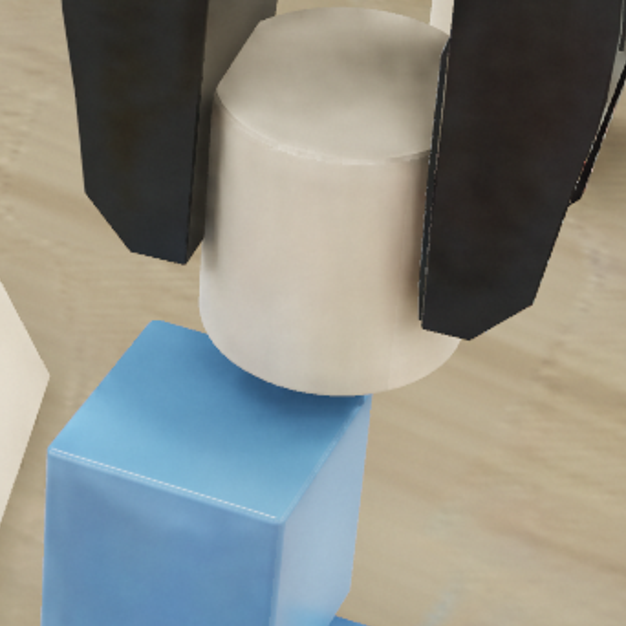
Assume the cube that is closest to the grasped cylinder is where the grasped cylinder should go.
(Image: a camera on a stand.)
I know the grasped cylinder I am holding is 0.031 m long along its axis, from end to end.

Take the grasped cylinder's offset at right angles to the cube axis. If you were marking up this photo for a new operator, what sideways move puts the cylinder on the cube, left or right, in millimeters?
Left, 12 mm
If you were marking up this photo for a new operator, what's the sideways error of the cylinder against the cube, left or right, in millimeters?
Right, 12 mm
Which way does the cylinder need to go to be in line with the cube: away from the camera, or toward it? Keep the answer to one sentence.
It needs to go toward the camera.
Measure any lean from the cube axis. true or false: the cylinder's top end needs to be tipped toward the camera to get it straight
false
